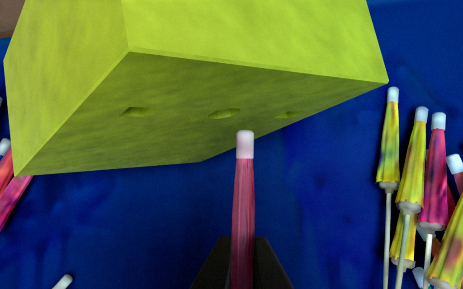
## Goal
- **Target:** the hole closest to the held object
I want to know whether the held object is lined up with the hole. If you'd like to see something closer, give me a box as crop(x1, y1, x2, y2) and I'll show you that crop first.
crop(170, 80, 320, 230)
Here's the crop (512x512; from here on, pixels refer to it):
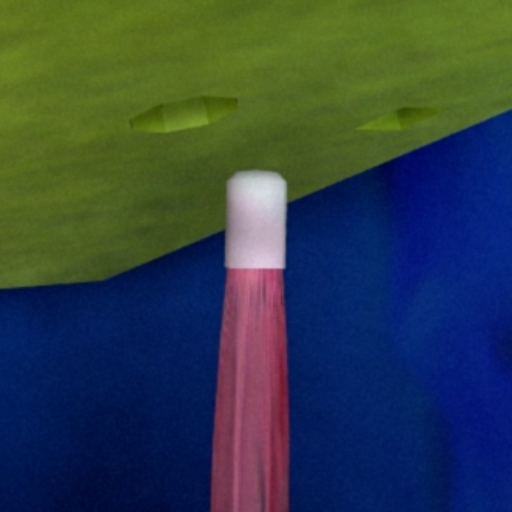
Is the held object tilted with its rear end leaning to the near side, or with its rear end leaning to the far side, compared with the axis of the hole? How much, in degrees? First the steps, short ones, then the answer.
If it were straight, the held object would be seen about 78° from end-on
It's seen about 87° from end-on
Its rear end leans 87 - 78 = 9° to the far side, so its leading end points to the near side
=> 9° to the far side
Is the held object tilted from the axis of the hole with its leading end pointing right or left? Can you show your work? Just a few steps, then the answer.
Leading end at [257, 170]
20 mm back along its center line: [251, 405]
If it were straight, that would be at [305, 403]
The difference has a component of 53.6 px left
At about 11.98 px/mm, that's 53.6 / 11.98 = 4.5 mm
Its rear end leans asin(4.5 / 20) = 13° that way, so its leading end points right
=> right
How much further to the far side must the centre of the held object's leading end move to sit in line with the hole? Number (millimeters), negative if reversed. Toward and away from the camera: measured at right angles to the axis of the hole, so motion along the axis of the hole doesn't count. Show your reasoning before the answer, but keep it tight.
Leading end at [257, 170], hole at [184, 114]
Gap along the axis ≈ 5.4 mm
Pushed straight in, it lands at [244, 109]
Its miss has a component of 6.8 px to the far side
Scale that way ≈ 3.06 px/mm
Offset = 6.8 / 3.06 = 2.2 mm
=> -2.2
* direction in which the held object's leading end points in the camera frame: [0.02, -1.00, 0.01]
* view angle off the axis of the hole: 75°
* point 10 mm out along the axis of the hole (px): [207, 229]
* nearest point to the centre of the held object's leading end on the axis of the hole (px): [196, 176]
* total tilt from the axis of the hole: 16°
